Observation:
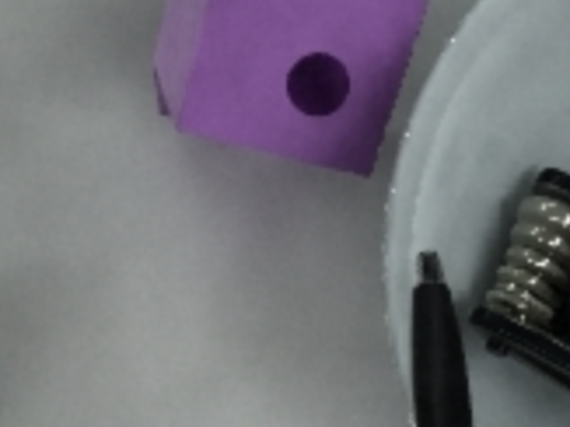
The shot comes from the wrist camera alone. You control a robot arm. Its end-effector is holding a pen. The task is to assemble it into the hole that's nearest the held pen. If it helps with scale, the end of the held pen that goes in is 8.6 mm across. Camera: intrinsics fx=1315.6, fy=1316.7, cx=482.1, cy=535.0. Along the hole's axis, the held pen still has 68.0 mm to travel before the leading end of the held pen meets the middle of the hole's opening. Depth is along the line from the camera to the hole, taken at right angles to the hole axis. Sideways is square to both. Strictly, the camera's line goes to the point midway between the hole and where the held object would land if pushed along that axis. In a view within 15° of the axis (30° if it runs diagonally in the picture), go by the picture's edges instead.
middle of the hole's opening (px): (318, 85)
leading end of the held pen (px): (427, 254)
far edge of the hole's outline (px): (334, 111)
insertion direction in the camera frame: [-0.30, -0.61, 0.74]
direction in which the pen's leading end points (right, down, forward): [-0.10, -0.93, 0.34]
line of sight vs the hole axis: 23°
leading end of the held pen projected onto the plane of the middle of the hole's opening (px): (334, 98)
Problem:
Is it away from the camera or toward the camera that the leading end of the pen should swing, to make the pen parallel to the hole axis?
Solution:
away
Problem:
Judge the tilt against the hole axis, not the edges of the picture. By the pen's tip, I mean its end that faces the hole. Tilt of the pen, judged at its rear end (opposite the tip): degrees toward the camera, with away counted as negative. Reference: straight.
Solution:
-25°
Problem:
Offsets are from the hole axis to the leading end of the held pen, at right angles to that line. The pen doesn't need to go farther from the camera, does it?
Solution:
No, it doesn't.
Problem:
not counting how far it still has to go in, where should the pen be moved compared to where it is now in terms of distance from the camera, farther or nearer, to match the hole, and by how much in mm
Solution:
nearer, 3.9 mm
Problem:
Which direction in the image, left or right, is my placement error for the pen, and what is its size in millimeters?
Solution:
Right, 1.3 mm
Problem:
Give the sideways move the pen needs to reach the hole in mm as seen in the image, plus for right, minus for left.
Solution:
-1.3 mm
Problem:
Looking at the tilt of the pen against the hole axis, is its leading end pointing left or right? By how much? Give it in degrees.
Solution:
21° right
